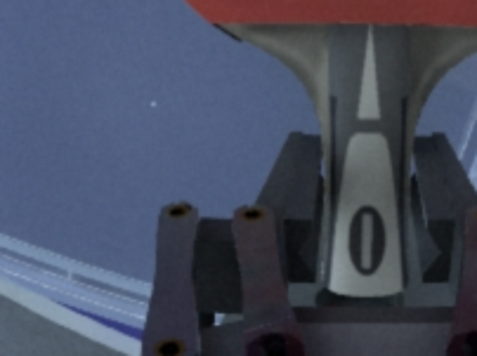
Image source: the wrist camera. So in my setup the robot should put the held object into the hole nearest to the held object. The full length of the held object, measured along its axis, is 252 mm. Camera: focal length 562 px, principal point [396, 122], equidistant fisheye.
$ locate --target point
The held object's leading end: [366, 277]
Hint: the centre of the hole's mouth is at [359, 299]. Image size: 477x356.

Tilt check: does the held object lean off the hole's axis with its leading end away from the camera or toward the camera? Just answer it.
away
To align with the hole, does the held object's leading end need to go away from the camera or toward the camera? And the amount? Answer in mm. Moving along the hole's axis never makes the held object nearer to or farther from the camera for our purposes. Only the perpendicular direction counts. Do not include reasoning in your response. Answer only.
away, 1.6 mm
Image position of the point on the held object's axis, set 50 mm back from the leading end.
[367, 164]
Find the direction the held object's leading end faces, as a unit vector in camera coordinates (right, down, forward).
[-0.04, 0.92, 0.40]
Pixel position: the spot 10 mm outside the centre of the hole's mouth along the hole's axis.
[359, 279]
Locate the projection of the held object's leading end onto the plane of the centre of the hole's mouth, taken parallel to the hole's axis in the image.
[366, 301]
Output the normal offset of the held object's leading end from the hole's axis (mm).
3.0 mm
